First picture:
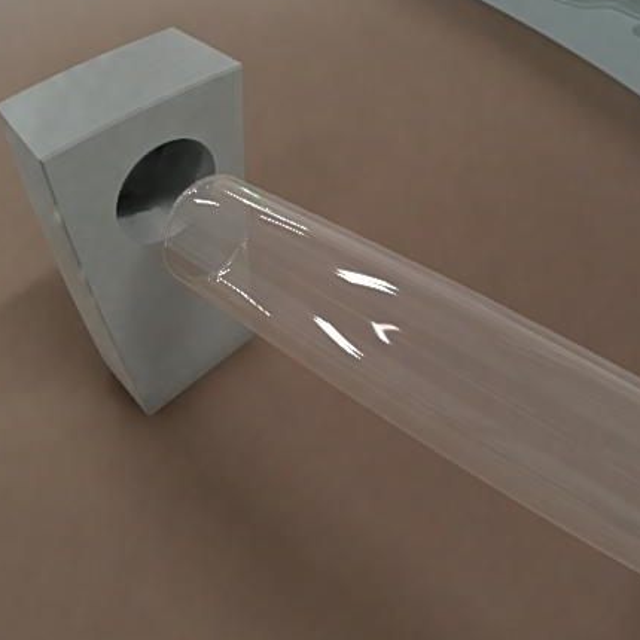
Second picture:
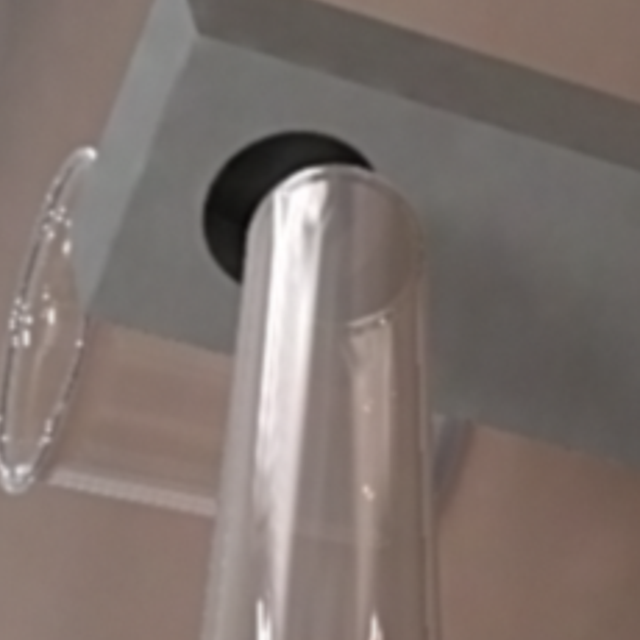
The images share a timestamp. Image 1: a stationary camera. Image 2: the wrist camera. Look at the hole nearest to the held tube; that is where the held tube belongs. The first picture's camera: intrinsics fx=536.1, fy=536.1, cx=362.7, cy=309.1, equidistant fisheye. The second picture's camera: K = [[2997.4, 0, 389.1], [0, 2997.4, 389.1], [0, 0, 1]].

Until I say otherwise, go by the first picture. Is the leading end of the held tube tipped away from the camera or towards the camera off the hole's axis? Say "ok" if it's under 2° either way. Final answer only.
away
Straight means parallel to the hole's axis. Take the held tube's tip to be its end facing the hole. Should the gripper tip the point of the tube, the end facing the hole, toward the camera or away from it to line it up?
Toward the camera
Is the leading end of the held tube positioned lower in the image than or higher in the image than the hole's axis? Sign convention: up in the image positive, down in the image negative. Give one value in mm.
0.0
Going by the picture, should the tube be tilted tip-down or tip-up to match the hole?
tip-up
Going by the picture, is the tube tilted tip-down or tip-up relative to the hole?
tip-down
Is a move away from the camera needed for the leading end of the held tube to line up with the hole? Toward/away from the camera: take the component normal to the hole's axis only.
no
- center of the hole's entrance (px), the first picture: [167, 193]
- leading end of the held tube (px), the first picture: [208, 229]
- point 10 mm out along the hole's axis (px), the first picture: [204, 225]
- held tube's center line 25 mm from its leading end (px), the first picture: [328, 297]
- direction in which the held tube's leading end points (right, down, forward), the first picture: [-0.78, -0.44, 0.45]
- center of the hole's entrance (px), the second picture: [294, 215]
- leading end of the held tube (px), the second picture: [336, 249]
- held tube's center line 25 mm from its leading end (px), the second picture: [333, 341]
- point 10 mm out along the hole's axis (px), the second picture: [308, 259]
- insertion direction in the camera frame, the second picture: [-0.17, -0.49, 0.86]
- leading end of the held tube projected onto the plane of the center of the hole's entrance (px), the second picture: [323, 210]
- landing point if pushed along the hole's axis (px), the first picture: [177, 201]
